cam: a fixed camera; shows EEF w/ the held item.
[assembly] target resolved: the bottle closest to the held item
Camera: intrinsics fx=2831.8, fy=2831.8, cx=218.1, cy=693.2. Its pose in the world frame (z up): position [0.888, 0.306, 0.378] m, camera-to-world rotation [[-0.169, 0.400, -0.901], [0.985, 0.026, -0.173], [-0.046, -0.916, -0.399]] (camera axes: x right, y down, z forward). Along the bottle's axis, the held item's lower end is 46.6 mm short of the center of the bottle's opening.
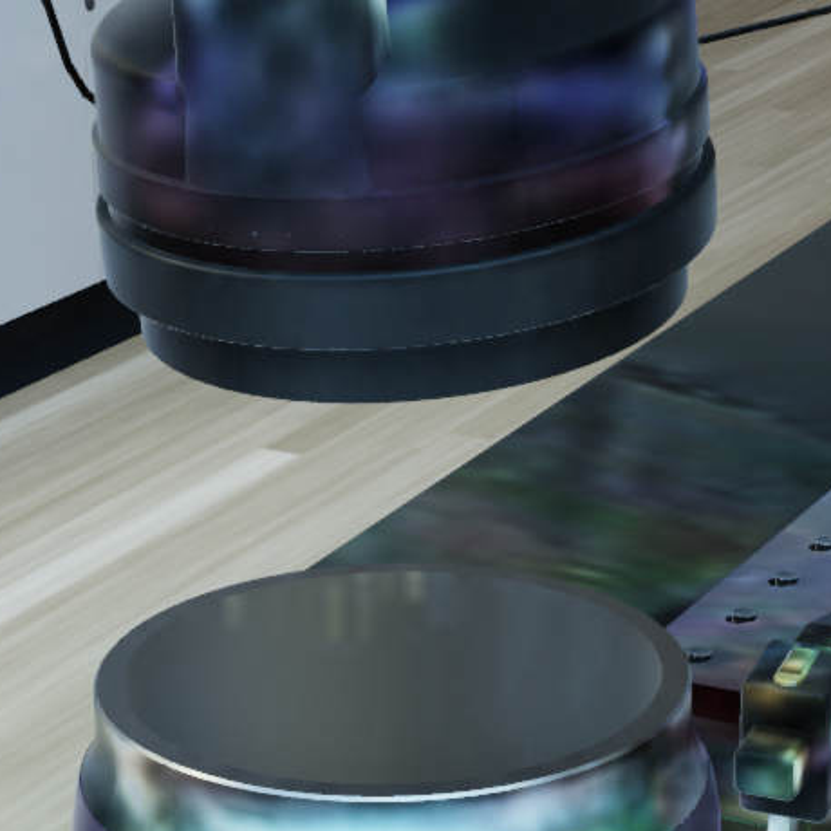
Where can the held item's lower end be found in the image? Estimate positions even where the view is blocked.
[411, 296]
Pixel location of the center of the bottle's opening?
[390, 669]
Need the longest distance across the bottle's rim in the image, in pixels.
539
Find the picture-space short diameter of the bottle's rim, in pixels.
212
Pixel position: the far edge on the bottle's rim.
[389, 571]
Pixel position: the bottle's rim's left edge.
[120, 675]
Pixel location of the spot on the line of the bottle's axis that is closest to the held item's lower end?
[382, 323]
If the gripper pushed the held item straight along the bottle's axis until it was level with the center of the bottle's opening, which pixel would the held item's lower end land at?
[418, 634]
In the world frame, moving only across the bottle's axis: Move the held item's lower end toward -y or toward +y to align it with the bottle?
-y
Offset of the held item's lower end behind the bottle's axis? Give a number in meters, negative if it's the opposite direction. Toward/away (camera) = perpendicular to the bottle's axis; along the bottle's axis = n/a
0.0115
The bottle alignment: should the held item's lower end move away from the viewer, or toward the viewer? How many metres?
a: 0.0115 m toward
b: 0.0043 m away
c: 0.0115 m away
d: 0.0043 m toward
a
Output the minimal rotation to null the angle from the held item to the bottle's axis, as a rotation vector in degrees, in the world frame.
[-3, -5, 0]
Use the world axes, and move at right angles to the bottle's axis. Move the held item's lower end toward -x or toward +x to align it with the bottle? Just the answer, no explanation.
+x
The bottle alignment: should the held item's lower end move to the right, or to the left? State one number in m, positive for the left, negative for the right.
0.0038
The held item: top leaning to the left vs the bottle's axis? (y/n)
yes
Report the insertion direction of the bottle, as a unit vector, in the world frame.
[0.00, 0.00, -1.00]
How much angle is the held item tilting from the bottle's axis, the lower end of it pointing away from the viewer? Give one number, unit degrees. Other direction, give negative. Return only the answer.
5
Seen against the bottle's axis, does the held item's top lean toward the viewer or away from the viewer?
toward
